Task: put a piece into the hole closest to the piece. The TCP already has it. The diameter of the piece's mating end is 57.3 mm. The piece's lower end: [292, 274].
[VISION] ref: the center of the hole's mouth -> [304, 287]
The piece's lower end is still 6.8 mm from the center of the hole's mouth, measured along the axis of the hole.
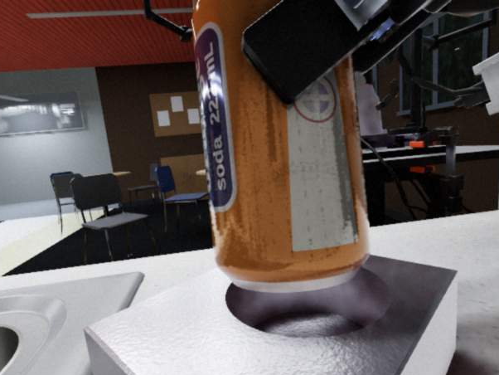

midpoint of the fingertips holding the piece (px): [240, 116]
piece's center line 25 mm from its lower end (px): [286, 207]
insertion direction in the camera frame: [0.09, 0.98, 0.17]
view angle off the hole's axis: 63 degrees
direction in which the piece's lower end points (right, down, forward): [0.10, 0.99, 0.00]
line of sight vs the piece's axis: 75 degrees
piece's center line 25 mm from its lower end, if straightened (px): [288, 209]
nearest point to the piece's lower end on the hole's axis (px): [303, 271]
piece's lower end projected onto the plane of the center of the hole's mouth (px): [294, 290]
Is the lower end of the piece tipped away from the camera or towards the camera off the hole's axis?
towards
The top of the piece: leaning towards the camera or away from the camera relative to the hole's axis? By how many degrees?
10 degrees away
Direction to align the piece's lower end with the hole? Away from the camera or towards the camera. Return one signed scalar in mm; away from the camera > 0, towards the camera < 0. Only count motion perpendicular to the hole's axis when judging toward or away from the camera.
+2
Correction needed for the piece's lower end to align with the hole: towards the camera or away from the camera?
away
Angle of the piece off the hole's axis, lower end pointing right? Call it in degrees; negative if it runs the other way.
+2
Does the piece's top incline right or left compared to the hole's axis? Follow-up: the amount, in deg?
2 degrees left
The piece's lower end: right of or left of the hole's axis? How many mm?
4 mm left
